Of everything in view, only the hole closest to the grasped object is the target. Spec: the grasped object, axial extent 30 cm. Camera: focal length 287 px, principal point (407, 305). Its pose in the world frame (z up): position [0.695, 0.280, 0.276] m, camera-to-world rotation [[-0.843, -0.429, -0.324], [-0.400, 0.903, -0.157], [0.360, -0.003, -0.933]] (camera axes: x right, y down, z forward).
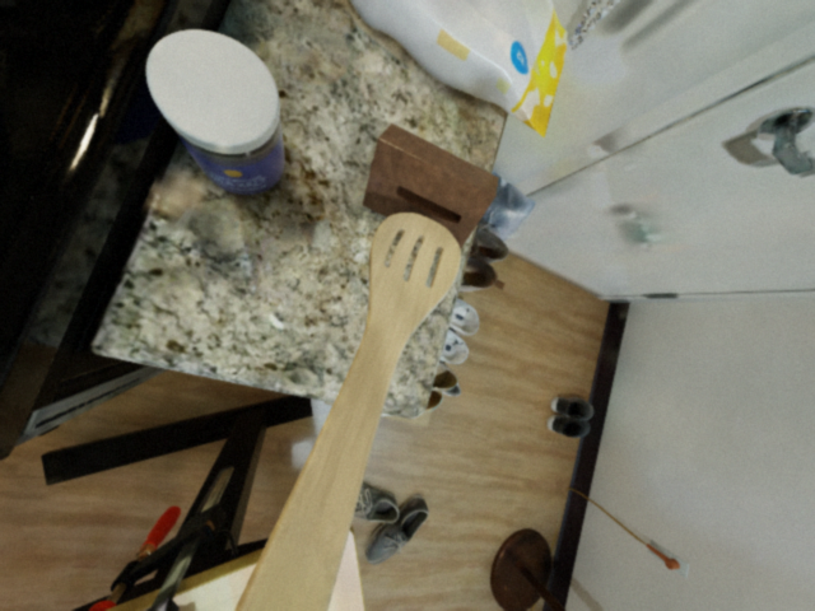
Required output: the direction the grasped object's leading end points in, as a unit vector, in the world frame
[-0.12, -0.83, -0.55]

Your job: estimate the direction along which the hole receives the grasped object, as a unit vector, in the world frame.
[-0.12, -0.87, -0.49]

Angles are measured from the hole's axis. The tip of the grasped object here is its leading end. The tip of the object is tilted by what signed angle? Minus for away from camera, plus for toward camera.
-4.4°

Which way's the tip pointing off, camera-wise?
Away from the camera.

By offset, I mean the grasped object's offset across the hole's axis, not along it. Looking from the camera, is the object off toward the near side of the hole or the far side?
Near side

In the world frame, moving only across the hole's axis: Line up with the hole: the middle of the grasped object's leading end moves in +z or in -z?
-z

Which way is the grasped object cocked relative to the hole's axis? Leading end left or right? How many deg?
Left, 0.8°

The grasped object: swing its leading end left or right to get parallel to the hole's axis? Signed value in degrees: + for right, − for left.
0.8

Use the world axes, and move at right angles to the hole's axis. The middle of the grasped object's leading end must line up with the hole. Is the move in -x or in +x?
+x
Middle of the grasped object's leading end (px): (429, 221)
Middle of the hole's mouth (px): (428, 206)
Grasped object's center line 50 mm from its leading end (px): (415, 260)
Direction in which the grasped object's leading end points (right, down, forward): [0.24, -0.69, 0.68]
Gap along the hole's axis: 23 mm
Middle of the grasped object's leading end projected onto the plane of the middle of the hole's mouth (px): (436, 206)
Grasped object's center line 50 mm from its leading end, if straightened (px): (412, 264)
